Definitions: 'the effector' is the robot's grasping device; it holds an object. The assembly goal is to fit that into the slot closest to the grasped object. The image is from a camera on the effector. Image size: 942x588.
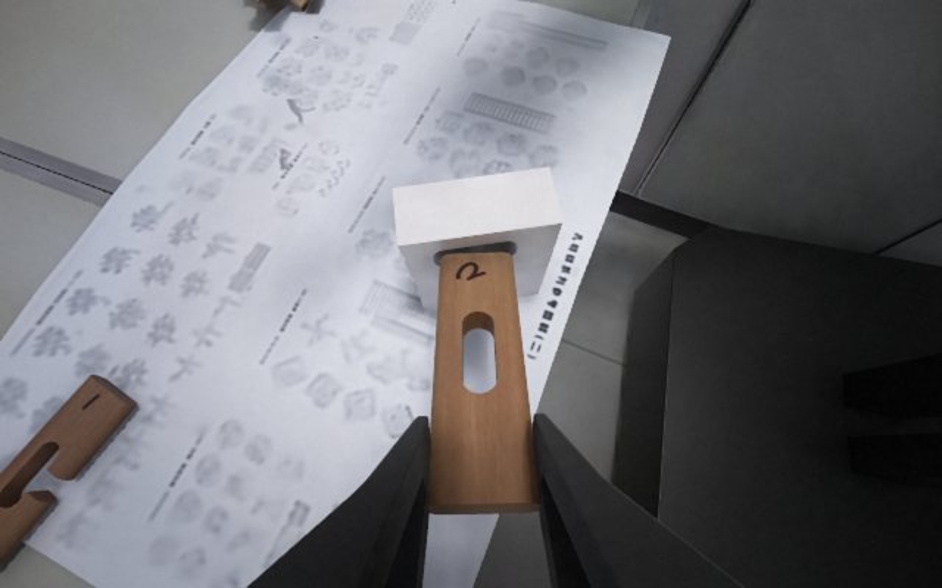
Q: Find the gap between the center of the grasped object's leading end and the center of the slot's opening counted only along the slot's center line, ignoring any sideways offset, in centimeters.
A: 0.35 cm
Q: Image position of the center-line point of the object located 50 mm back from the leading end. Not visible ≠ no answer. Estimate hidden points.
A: [479, 372]
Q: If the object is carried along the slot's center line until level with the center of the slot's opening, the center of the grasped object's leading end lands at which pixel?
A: [475, 254]
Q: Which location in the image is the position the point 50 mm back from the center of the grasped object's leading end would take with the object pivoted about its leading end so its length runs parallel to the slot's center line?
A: [496, 389]
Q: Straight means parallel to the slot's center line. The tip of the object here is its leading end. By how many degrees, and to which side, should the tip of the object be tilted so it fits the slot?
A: 5° to the left
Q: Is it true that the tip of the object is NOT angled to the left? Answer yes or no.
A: yes
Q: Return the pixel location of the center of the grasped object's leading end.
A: [476, 262]
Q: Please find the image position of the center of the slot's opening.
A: [475, 254]
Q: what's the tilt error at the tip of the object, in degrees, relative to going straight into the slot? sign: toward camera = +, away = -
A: -21°
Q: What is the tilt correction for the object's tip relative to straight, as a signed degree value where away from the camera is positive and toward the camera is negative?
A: -21°
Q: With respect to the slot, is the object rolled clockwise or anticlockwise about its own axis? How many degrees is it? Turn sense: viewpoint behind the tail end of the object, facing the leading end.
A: Clockwise, 1°
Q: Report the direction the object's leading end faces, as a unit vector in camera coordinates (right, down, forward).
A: [-0.01, -0.75, 0.67]
